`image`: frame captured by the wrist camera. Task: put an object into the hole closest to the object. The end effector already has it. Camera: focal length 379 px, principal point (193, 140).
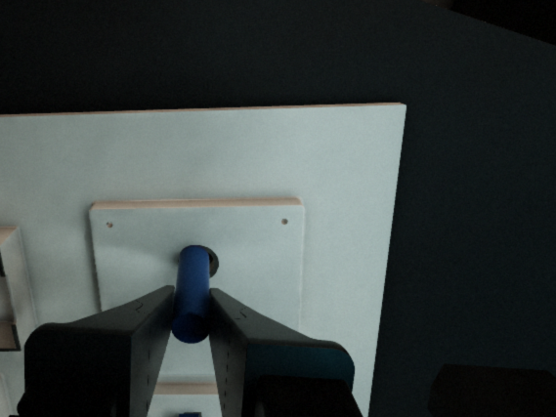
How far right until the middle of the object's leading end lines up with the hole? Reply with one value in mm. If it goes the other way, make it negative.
2.4
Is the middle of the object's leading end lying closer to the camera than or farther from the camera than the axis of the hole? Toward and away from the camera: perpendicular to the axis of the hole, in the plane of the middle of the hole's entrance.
Closer
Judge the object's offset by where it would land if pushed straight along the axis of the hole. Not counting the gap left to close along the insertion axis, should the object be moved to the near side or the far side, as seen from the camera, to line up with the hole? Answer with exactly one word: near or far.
far
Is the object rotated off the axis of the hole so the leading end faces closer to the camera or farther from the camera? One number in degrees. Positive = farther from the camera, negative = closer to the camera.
-0.2
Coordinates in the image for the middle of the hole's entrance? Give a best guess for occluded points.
(198, 263)
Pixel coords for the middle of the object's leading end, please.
(194, 257)
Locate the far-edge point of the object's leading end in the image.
(193, 270)
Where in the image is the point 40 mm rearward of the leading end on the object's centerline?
(191, 312)
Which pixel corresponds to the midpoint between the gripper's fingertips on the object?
(195, 294)
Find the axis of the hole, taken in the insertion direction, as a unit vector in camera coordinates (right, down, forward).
[0.03, -0.29, 0.96]
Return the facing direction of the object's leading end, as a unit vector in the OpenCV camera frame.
[0.03, -0.29, 0.96]
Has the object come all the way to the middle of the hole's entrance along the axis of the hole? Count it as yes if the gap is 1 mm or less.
Yes
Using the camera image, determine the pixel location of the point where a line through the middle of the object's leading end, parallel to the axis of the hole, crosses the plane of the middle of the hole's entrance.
(194, 257)
